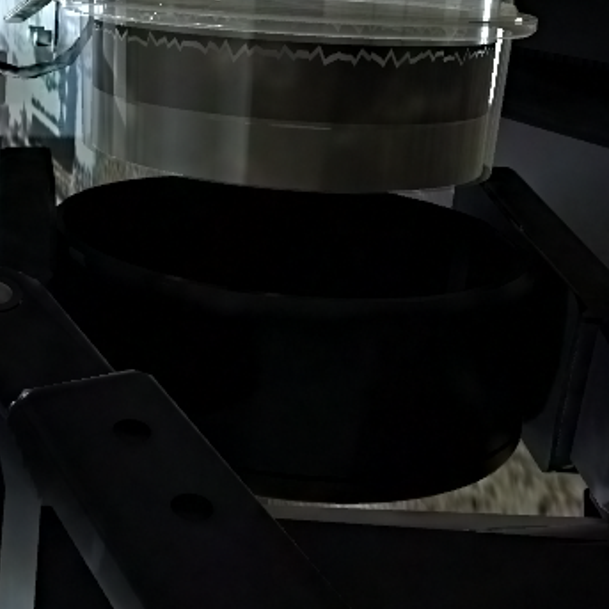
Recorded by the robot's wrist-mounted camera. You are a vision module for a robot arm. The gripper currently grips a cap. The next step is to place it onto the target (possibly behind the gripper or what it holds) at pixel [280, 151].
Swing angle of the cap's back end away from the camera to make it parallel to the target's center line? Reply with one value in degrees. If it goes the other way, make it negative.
-1.5
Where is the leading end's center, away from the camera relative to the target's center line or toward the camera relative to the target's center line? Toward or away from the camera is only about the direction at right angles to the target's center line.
toward
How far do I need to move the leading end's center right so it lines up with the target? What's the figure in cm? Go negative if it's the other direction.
-0.08
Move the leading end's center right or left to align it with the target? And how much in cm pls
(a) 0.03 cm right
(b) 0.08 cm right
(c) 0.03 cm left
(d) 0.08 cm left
d
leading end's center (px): (282, 226)
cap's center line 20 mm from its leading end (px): (272, 391)
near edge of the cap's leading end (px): (278, 299)
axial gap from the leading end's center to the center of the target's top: 0.76 cm
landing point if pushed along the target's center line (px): (286, 162)
